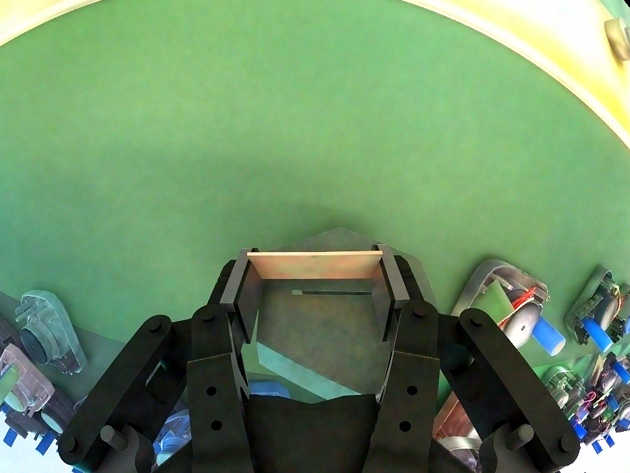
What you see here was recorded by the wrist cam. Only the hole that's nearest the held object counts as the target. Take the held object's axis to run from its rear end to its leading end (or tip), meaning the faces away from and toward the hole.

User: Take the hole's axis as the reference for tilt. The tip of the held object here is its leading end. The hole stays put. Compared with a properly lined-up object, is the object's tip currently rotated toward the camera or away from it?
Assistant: The tip is rotated 23° away from the camera.
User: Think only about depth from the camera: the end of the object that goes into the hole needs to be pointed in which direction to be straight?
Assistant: Toward the camera
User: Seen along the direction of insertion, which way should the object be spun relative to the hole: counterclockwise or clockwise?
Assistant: It should be spun counterclockwise.
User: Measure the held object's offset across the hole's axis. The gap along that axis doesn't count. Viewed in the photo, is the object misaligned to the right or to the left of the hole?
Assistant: Left
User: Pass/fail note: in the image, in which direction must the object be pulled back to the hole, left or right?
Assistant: Right
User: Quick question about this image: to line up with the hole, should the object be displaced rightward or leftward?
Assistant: It should be displaced rightward.
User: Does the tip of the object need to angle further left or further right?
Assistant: Further left
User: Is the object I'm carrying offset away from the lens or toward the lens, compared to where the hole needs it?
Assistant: It's offset toward the lens.
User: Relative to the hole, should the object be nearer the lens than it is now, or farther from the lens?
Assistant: Farther
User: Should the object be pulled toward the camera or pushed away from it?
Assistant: pushed
